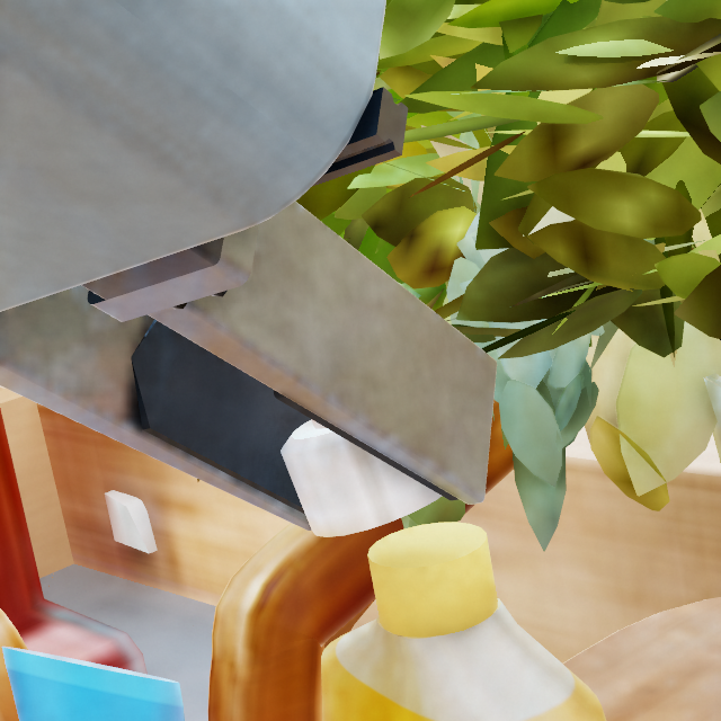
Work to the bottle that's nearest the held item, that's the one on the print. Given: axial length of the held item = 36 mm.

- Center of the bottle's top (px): (427, 544)
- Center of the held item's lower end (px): (386, 502)
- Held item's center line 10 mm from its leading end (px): (368, 455)
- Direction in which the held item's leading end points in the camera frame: [0.36, 0.92, 0.15]
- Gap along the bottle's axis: 15.6 mm
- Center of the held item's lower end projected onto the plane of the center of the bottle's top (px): (399, 576)

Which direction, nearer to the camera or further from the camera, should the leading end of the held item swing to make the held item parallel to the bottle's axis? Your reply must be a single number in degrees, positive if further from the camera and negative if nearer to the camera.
4

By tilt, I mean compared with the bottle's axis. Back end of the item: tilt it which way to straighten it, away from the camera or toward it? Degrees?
Toward the camera, 4°

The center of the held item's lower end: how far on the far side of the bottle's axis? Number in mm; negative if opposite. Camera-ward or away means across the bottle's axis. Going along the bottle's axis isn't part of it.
-15.2

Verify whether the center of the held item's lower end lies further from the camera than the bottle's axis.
No

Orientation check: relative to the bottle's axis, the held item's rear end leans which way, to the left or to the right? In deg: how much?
Left, 11°

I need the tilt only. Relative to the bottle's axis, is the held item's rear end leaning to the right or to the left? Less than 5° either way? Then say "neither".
Left
